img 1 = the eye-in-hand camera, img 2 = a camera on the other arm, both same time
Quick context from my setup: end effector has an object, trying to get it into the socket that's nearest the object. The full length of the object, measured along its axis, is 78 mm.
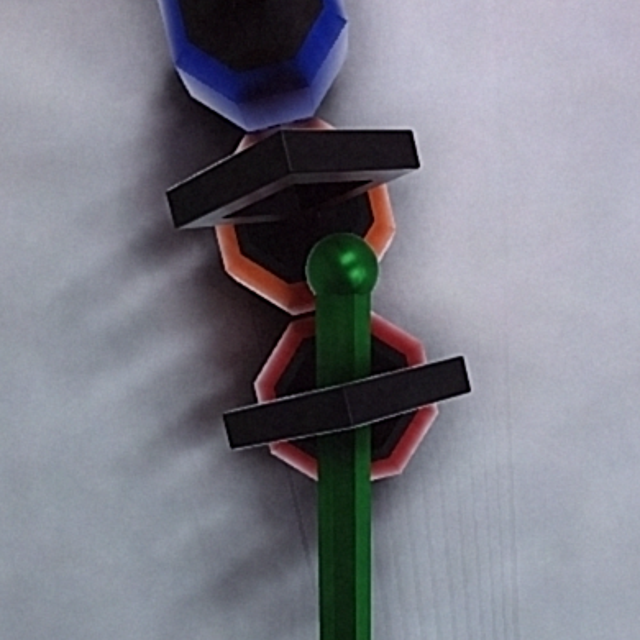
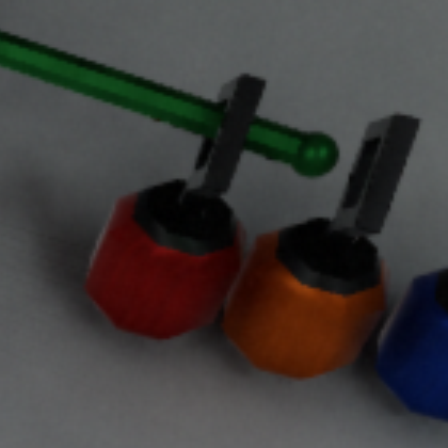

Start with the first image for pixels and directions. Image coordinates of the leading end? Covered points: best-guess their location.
[342, 232]
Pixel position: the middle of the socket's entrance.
[297, 198]
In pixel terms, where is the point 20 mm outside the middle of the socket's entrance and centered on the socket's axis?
[359, 456]
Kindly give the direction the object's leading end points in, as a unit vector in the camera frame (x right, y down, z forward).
[-0.01, -0.98, -0.19]
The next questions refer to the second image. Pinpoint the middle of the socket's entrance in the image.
[361, 173]
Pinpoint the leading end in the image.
[336, 162]
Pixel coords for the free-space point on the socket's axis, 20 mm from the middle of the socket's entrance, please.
[188, 128]
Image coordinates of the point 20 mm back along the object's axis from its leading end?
[167, 105]
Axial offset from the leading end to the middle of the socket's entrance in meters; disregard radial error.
0.0036 m
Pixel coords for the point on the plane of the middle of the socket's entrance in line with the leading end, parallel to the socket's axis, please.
[369, 171]
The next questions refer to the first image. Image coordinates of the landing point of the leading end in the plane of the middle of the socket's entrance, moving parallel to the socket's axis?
[330, 183]
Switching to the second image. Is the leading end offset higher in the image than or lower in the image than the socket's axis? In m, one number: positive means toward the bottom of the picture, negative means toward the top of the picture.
-0.0005
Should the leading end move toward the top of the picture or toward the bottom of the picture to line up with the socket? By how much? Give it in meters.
0.0005 m down
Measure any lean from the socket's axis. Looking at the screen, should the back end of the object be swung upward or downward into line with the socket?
downward
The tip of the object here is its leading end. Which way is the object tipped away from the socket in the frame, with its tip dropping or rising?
dropping
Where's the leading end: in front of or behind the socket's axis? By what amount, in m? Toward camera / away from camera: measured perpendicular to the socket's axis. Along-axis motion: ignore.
0.0037 m in front
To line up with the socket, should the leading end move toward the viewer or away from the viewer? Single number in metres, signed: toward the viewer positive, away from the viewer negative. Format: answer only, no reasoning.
-0.0037
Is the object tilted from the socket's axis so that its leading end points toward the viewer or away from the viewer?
Toward
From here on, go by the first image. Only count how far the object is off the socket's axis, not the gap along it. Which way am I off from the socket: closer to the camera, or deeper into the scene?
Closer to the camera.
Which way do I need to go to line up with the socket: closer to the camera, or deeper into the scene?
Deeper into the scene.
